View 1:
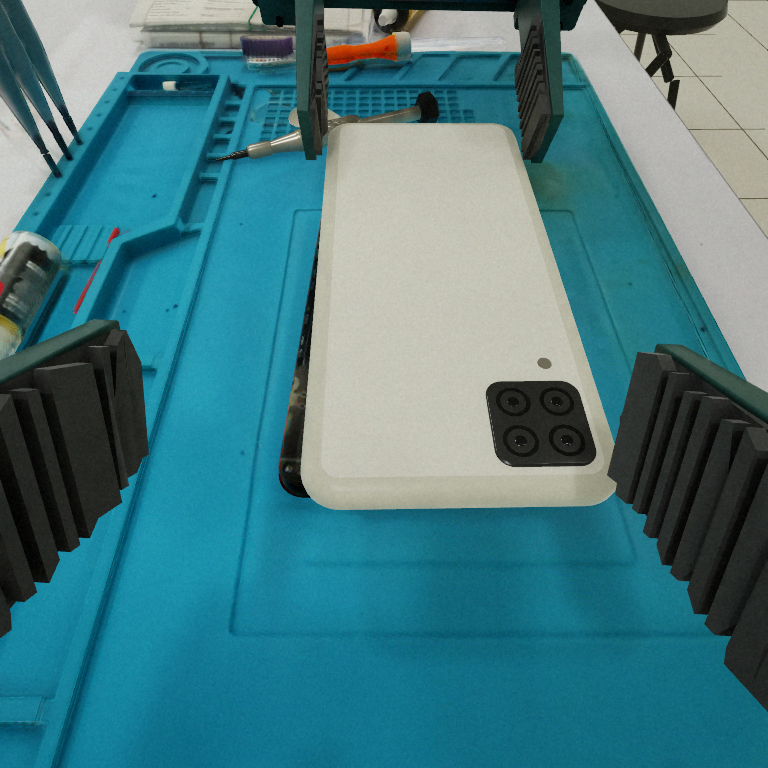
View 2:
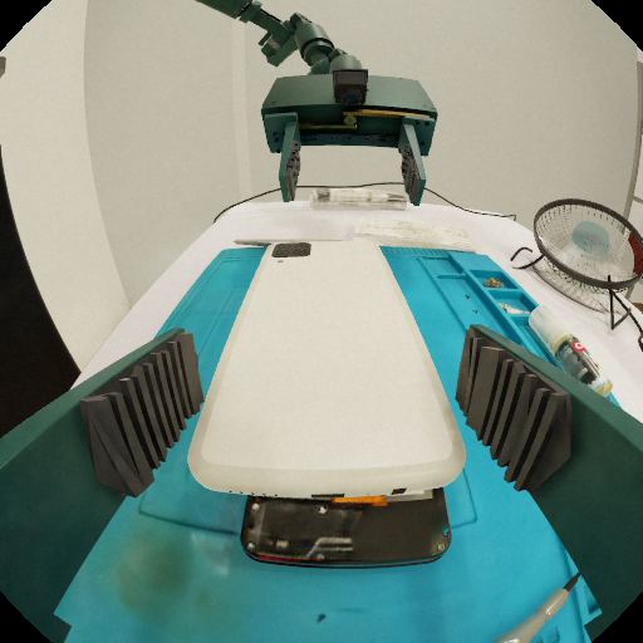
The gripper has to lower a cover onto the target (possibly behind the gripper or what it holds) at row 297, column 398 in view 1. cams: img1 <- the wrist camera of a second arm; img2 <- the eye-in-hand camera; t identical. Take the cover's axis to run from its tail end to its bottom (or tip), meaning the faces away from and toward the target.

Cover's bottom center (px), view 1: (435, 270)
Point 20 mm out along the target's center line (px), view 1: (400, 259)
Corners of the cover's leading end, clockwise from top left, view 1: (329, 137), (509, 137), (623, 507), (299, 512)
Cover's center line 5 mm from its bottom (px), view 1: (436, 258)
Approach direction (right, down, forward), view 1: [-0.01, 0.57, 0.82]
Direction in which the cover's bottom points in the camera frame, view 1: [-0.01, 0.57, 0.82]
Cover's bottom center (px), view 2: (324, 316)
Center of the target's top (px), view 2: (347, 385)
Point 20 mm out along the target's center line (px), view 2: (349, 354)
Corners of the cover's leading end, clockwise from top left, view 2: (268, 251), (377, 250), (467, 484), (186, 488)
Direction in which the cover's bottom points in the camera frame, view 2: [0.01, 0.82, 0.58]
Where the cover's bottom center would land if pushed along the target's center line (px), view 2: (324, 362)
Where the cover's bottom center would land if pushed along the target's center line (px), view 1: (427, 328)
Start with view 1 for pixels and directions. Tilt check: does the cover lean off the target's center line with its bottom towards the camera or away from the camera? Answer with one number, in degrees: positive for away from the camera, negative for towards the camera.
0
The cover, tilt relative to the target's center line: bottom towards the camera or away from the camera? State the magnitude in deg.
0 degrees
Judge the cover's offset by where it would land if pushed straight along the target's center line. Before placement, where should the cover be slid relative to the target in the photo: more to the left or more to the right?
It should be slid more to the left.
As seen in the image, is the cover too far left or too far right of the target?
Too far right
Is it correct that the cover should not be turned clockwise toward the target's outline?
No
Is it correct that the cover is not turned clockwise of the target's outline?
Yes
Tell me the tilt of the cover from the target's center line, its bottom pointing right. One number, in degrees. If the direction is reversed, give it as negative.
0
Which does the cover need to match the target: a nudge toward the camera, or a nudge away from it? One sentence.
It needs a nudge away from the camera.
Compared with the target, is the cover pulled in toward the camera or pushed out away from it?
Pulled in
